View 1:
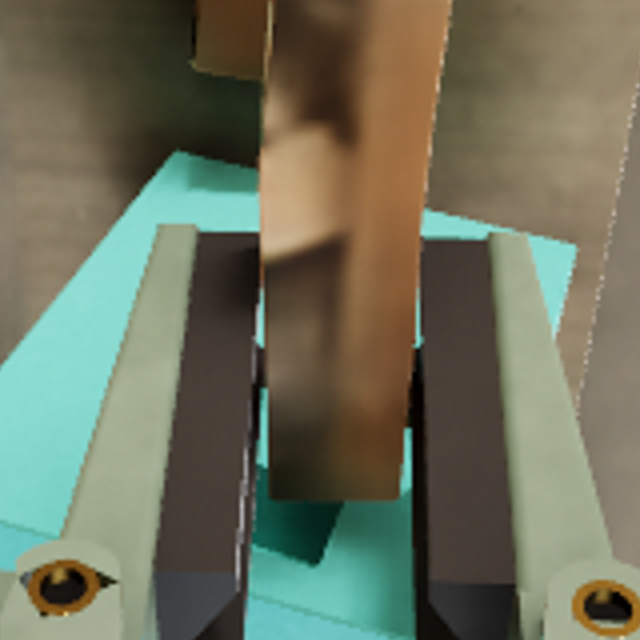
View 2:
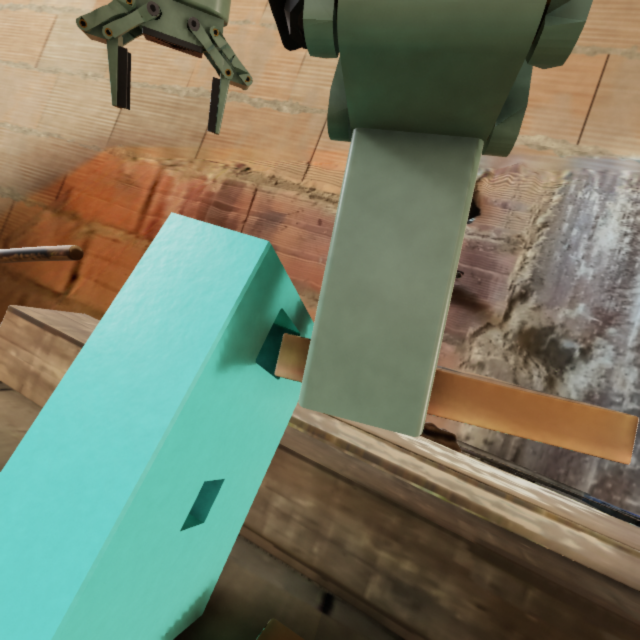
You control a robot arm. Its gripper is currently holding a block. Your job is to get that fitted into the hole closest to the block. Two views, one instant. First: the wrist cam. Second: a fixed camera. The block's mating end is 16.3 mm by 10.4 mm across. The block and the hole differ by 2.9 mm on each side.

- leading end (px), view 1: (333, 474)
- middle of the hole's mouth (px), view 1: (250, 503)
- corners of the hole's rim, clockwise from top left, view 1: (188, 444), (350, 489), (317, 569), (145, 520)
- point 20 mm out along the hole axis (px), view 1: (266, 375)
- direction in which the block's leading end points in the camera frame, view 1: [0.00, 0.75, 0.67]
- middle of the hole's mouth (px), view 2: (280, 346)
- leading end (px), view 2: (284, 353)
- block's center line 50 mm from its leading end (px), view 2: (495, 404)
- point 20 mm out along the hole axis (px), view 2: (344, 372)
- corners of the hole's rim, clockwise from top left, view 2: (281, 306), (300, 334), (278, 380), (253, 362)
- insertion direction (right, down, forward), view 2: [-0.90, -0.32, 0.30]
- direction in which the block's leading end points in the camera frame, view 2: [-0.96, -0.21, 0.20]
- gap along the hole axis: 5.8 mm
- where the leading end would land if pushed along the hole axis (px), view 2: (265, 345)
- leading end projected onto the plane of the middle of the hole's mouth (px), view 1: (327, 510)
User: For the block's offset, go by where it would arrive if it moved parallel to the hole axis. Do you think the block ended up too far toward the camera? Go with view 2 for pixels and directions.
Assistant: Yes
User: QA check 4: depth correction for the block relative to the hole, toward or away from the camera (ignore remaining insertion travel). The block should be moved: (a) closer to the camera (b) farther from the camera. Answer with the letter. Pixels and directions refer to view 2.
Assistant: b
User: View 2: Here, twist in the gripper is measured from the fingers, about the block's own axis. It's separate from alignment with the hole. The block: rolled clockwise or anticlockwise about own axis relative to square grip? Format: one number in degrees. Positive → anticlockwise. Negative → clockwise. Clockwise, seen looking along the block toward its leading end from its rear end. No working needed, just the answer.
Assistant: 1
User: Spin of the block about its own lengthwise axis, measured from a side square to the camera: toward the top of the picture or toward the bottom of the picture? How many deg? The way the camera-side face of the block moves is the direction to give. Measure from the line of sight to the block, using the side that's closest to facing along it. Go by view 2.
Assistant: down, 4°
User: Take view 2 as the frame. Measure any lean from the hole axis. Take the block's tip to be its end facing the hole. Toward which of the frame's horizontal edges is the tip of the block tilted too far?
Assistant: Toward the bottom edge
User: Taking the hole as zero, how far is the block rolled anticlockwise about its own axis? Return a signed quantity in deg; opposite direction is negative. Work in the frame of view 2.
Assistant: 15
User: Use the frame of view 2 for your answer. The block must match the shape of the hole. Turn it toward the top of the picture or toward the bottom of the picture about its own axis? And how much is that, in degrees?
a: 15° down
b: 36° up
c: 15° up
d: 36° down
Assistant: c
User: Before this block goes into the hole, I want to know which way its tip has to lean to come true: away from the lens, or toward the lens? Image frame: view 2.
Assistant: Away from the lens
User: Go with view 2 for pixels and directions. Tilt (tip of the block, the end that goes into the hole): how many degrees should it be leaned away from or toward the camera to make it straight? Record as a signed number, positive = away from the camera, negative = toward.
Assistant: 5°
